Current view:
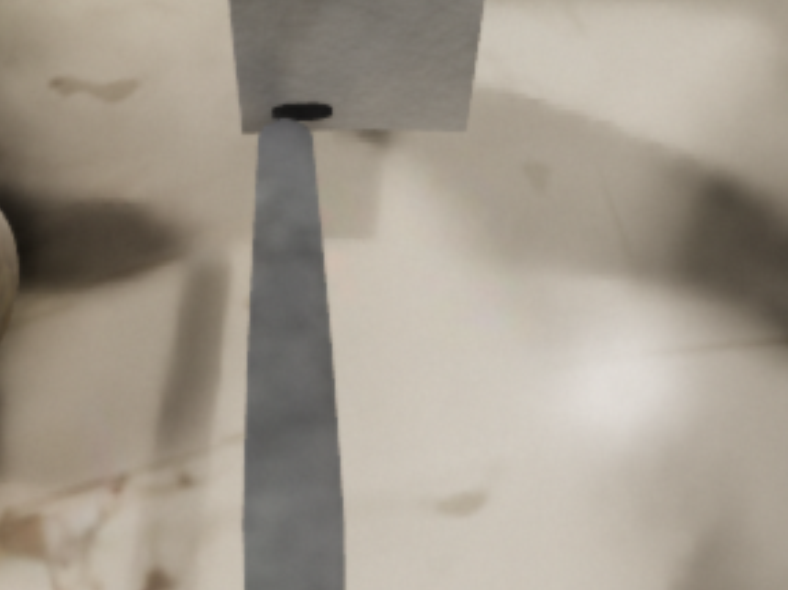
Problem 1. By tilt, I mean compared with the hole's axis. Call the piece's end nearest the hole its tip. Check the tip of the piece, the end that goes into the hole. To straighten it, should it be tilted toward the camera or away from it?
Away from it
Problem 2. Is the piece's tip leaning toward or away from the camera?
It's leaning toward the camera.
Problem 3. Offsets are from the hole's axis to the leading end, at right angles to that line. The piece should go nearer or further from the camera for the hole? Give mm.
Nearer, 3 mm.
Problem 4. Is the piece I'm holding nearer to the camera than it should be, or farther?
It's farther than it should be.
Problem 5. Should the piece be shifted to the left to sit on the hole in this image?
No
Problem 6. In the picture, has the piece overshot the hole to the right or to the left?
It has overshot to the left.
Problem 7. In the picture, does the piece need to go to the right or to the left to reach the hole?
It needs to go to the right.
